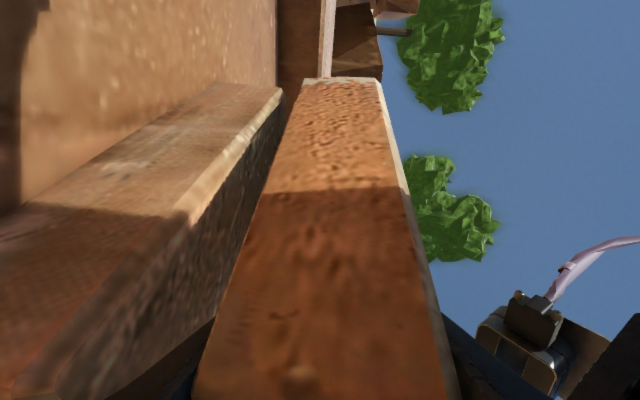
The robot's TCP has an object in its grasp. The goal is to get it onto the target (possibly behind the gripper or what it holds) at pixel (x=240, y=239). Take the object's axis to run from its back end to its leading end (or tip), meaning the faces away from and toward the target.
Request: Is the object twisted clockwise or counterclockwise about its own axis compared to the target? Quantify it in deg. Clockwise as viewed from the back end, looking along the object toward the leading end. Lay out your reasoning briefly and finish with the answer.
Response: Across its leading end, its midline runs from (277, 144) to (296, 295)
Matched to the target, that would run from (278, 142) to (296, 298)
So it's rolled about 2° counterclockwise
Answer: Counterclockwise, 2°

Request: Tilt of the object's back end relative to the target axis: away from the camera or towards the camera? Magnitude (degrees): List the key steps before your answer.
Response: If it were straight, the object would be seen about 80° from end-on
It's seen about 80° from end-on
Its back end leans 80 - 80 = 0°
Answer: 0°

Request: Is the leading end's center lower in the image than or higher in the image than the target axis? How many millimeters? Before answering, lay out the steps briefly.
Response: Leading end at (288, 233), target at (240, 239)
Gap along the axis ≈ 23.4 mm
Pushed straight on, it lands at (243, 226)
Its miss has a component of 13.6 px up in the image
Scale that way ≈ 2.0 px/mm
Offset = 13.6 / 2.0 = 6.8 mm
Answer: Higher, 6.8 mm
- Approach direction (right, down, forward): [-0.99, -0.13, 0.10]
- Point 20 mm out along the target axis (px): (279, 245)
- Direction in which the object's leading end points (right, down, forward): [-1.00, -0.01, 0.08]
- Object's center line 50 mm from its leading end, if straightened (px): (389, 247)
